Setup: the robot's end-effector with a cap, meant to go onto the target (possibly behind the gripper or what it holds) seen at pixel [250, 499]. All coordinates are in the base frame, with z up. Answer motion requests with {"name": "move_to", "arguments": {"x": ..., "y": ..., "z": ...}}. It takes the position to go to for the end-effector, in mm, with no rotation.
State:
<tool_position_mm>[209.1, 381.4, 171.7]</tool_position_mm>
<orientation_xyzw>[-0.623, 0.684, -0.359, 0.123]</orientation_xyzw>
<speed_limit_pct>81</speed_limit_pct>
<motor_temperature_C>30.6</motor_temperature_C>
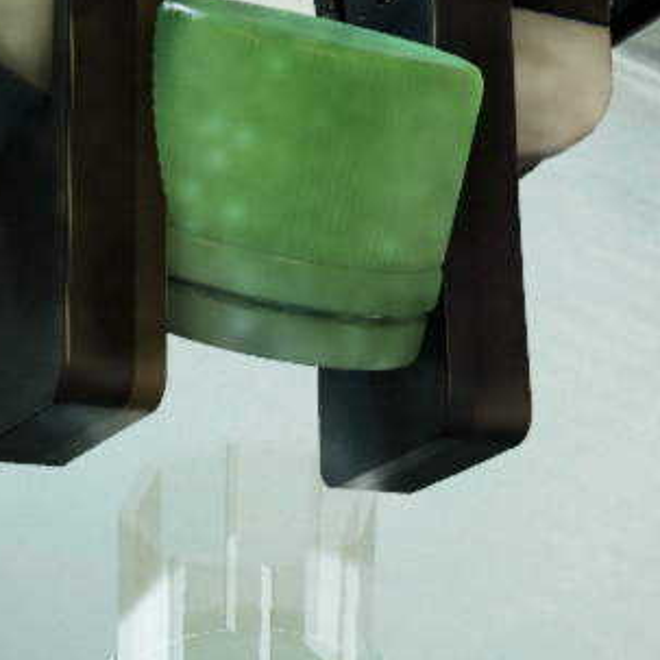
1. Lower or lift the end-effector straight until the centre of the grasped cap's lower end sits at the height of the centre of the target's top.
{"name": "move_to", "arguments": {"x": 209.1, "y": 381.4, "z": 154.1}}
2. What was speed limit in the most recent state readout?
81%
